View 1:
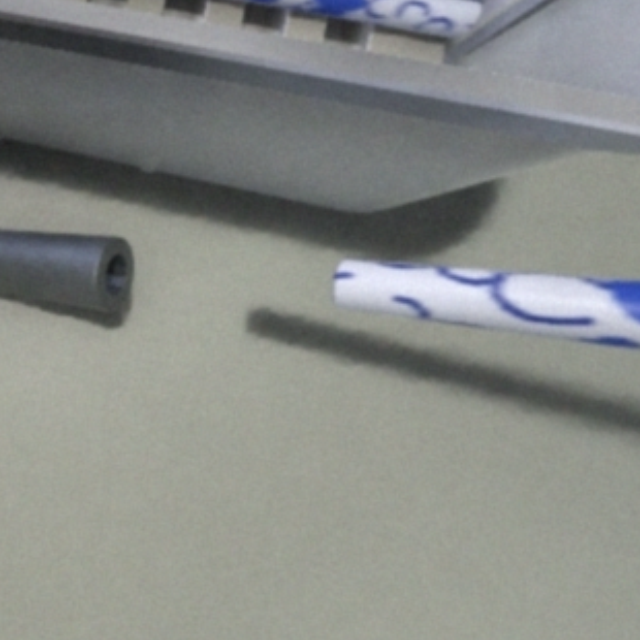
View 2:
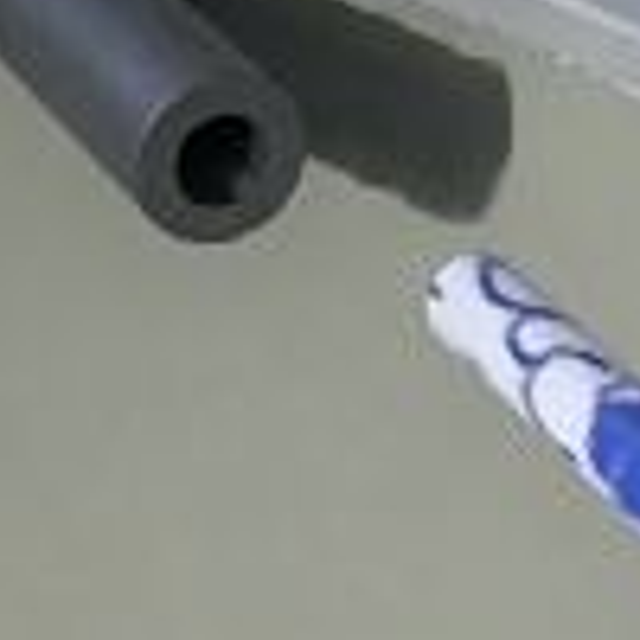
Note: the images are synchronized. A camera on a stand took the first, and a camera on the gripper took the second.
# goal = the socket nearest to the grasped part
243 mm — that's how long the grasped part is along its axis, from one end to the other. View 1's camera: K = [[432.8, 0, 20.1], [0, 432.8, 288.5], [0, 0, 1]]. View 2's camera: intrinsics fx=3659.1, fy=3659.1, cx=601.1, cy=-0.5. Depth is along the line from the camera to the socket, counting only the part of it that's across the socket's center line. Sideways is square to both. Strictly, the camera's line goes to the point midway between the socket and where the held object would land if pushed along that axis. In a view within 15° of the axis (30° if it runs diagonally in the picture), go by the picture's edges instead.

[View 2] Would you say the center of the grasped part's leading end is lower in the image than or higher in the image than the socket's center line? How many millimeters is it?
higher, 5.4 mm
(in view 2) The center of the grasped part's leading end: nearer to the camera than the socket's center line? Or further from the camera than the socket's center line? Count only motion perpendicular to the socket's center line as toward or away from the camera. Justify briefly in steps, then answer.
View 2: leading end at (467, 292), socket at (222, 161)
View 1: leading end at (334, 282), socket at (116, 274)
Let g be the gap along the axis, d the offset away from view 2's camera, and s the offset downward in view 2
s ≈ -5.4 mm
In view 2 it looks 18.5 mm out along the axis: 0.53 g + 0.85 d + 0.02 s = 18.5
In view 1 it looks 30.7 mm out along the axis: 0.88 g + 0.35 d - 0.33 s = 30.7
Solving: g = 32.1 mm, d = 1.9 mm
Answer: further
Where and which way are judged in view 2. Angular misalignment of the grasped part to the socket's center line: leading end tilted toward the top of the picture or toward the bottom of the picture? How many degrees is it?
0°
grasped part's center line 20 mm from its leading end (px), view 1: (545, 305)
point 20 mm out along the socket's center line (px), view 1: (231, 289)
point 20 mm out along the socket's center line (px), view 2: (328, 265)
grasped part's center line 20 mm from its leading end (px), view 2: (603, 418)
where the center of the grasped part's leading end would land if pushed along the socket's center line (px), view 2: (284, 122)
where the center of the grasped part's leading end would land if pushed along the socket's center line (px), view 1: (130, 262)
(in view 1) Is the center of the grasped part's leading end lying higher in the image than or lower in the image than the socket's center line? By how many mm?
higher, 2.7 mm
